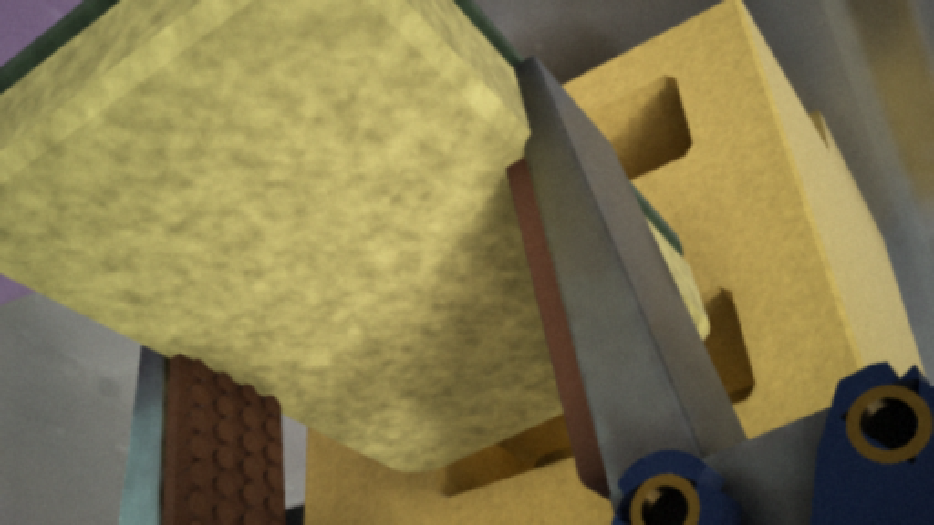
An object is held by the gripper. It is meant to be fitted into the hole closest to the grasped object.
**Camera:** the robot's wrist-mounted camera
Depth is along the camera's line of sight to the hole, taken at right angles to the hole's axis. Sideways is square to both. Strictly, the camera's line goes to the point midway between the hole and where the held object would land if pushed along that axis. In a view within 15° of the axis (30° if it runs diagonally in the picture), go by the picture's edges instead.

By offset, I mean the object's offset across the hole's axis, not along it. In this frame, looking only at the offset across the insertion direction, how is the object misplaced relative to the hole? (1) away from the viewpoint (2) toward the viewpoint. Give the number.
1
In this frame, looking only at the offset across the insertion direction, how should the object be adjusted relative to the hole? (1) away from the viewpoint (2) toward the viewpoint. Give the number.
2
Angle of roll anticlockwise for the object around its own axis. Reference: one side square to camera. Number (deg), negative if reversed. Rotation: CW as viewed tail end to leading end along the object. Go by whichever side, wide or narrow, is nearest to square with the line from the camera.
-34
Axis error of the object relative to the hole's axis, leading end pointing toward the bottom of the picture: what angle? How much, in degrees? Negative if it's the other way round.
0
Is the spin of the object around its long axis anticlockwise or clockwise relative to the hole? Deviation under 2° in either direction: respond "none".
Anticlockwise
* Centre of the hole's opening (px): [577, 396]
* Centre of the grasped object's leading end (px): [547, 369]
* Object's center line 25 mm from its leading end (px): [467, 309]
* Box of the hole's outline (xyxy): [432, 281, 758, 501]
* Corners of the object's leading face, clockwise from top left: [412, 384], [676, 253], [711, 351], [423, 479]
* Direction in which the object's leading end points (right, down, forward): [0.56, 0.45, 0.70]
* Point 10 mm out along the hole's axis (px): [548, 374]
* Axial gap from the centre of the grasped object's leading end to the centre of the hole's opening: 9 mm
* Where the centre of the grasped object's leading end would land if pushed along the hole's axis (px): [571, 387]
